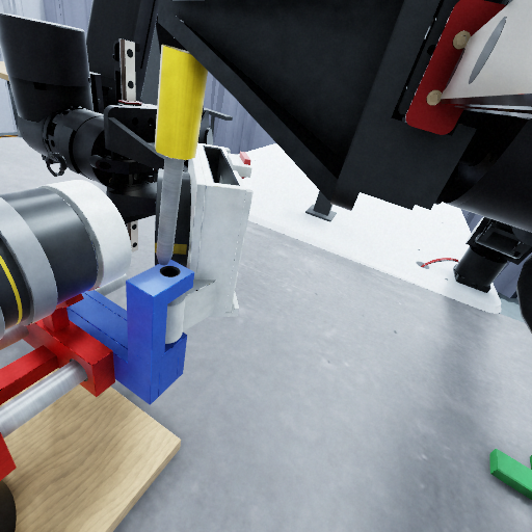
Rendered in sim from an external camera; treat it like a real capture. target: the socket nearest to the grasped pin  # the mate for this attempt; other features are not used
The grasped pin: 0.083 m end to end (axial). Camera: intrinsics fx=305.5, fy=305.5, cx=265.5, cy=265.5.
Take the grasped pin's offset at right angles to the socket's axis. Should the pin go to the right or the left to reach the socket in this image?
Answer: The right
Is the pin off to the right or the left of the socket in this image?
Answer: The left
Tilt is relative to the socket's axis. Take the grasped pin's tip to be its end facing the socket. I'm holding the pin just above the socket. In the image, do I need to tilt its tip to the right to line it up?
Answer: Yes
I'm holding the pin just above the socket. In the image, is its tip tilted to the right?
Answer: No
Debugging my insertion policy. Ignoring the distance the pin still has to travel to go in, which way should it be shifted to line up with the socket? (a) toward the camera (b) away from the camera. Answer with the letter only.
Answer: a
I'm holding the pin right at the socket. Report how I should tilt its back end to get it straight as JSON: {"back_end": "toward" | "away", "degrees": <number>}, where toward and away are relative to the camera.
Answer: {"back_end": "away", "degrees": 2}
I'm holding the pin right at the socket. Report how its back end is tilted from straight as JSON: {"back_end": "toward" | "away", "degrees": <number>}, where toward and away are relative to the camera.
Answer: {"back_end": "toward", "degrees": 2}
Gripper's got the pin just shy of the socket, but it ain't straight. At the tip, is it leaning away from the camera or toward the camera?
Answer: Away
